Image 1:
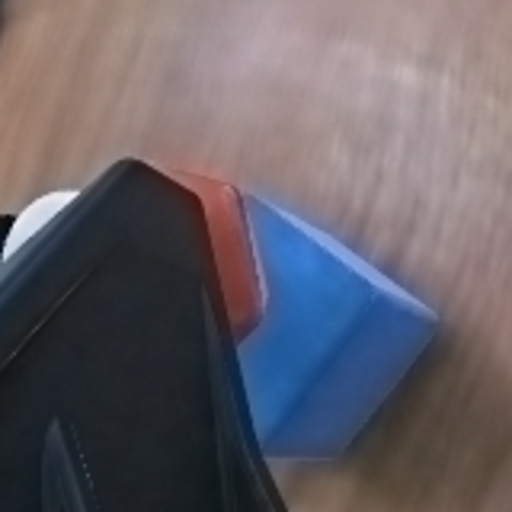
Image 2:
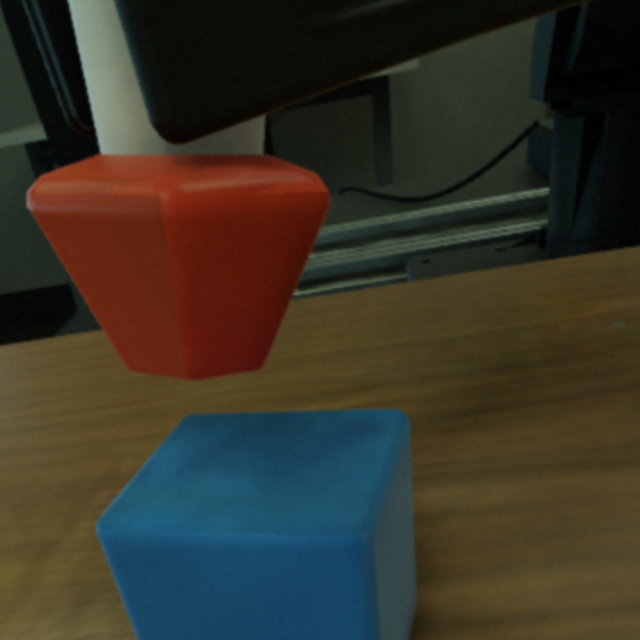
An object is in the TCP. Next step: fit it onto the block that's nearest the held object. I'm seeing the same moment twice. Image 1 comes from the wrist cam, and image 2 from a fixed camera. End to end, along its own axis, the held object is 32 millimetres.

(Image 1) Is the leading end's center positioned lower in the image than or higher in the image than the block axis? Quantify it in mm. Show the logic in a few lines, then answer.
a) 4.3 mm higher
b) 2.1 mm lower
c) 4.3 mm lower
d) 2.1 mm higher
Leading end at (218, 279), block at (241, 320)
Gap along the axis ≈ 11.1 mm
Pushed straight on, it lands at (259, 294)
Its miss has a component of 30.1 px up in the image
Scale that way ≈ 7.05 px/mm
Offset = 30.1 / 7.05 = 4.3 mm
Answer: a

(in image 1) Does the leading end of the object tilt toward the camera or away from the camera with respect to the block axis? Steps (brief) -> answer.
Leading end at (218, 279)
10 mm back along its center line: (176, 278)
If it were straight, that would be at (174, 264)
The difference has a component of 5.5 px toward the camera
At about 6.62 px/mm, that's 5.5 / 6.62 = 0.8 mm
Its tail end leans asin(0.8 / 10) = 5° that way, so its leading end points away from the camera
Answer: Away

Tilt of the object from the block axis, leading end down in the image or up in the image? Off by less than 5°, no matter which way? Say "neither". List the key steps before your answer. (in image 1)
Leading end at (218, 279)
10 mm back along its center line: (176, 278)
If it were straight, that would be at (174, 264)
The difference has a component of 12.9 px down in the image
At about 8.26 px/mm, that's 12.9 / 8.26 = 1.6 mm
Its tail end leans asin(1.6 / 10) = 9° that way, so its leading end points up in the image
Answer: Up

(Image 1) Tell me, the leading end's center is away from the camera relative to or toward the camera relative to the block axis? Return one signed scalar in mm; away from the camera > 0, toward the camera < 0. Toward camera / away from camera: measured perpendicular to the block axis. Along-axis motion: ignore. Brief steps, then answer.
Image 1: leading end at (218, 279), block at (241, 320)
Image 2: leading end at (197, 362), block at (257, 459)
Let g be the gap along the axis, d the offset away from image 1's camera, and s the offset downward in image 1
s ≈ -4.3 mm
In image 1 it looks 4.5 mm out along the axis: 0.52 g + 0.85 d + 0.03 s = 4.5
In image 2 it looks 10.7 mm out along the axis: 0.91 g - 0.42 d - 0.01 s = 10.7
Solving: g = 11.1 mm, d = -1.3 mm
Answer: -1.3
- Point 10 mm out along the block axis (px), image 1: (204, 309)
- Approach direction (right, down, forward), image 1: [0.58, 0.27, 0.77]
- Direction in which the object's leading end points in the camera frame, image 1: [0.56, 0.10, 0.82]
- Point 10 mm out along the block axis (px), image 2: (240, 370)
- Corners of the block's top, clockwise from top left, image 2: (183, 410), (411, 402), (365, 530), (81, 524)
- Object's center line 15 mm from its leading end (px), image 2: (185, 191)
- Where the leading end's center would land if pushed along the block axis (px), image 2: (220, 460)

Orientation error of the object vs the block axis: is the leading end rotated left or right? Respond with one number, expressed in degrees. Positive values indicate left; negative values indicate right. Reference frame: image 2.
9
